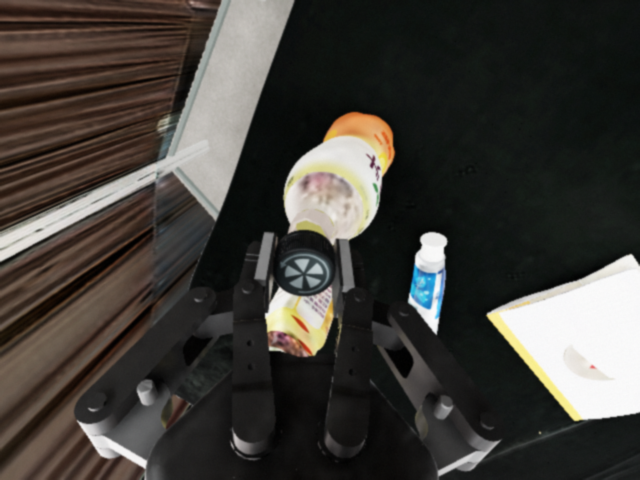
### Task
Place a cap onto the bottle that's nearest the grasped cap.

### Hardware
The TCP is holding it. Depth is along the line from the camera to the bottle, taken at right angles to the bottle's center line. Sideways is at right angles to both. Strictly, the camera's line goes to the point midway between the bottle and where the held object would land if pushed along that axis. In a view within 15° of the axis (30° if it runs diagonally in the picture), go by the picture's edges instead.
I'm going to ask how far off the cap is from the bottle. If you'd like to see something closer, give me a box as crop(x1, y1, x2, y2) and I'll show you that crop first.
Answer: crop(240, 180, 370, 310)
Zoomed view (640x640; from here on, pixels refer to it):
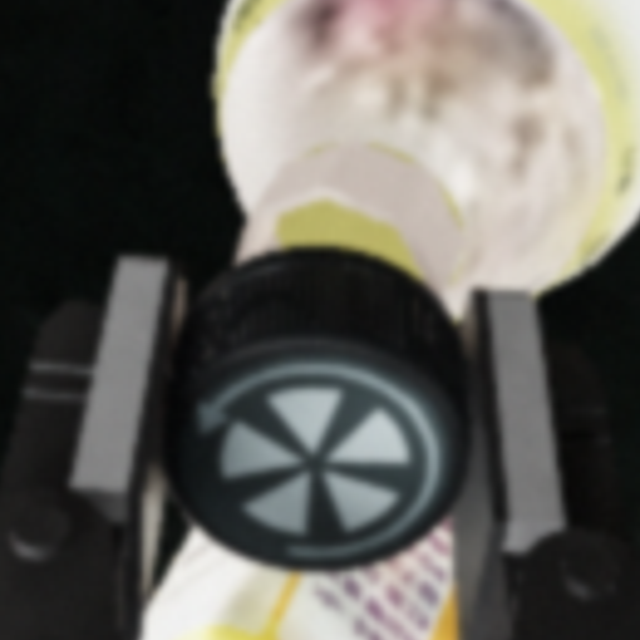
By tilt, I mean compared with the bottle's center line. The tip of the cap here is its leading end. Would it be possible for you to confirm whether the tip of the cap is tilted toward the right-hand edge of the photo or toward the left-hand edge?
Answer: It is tilted toward the left-hand edge.
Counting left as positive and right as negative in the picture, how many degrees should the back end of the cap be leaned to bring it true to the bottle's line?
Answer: 15°
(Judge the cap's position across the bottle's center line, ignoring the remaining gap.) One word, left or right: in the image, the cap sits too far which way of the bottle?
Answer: right
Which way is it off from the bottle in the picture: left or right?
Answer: Right
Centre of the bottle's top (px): [335, 286]
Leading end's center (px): [319, 369]
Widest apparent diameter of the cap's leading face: 294 px
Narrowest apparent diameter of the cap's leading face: 238 px
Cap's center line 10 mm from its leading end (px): [316, 425]
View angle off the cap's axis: 36 deg
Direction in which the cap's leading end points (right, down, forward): [-0.01, -0.55, 0.84]
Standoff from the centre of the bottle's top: 17 mm
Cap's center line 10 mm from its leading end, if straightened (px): [291, 421]
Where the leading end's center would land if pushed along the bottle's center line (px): [361, 292]
